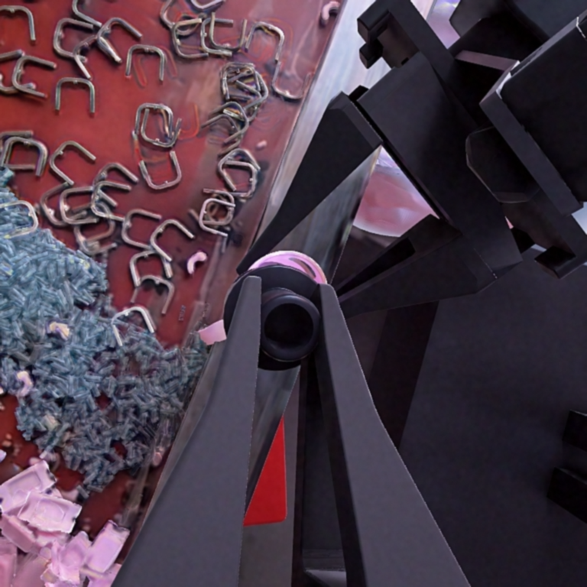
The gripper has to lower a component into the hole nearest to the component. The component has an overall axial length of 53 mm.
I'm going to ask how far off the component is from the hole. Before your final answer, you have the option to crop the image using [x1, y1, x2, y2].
[170, 170, 410, 410]
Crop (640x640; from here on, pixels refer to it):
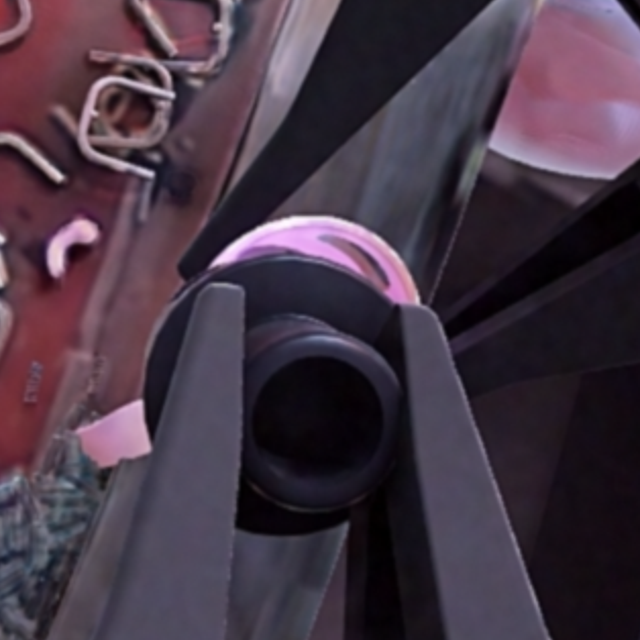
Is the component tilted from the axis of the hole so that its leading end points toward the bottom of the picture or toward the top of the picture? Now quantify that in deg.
up, 1°
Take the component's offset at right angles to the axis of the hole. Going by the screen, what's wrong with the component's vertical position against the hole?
It's low
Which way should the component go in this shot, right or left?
It should go right.
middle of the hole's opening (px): (311, 330)
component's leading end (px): (258, 372)
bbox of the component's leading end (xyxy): [143, 258, 370, 485]
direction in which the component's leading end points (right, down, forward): [-0.14, -0.04, 0.99]
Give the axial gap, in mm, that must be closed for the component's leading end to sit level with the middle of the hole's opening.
Unclear from nearly end-on: about 5 to 23 mm. A side view would settle it.
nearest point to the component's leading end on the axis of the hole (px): (331, 334)
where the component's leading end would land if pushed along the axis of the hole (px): (246, 364)
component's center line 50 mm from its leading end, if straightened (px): (315, 408)
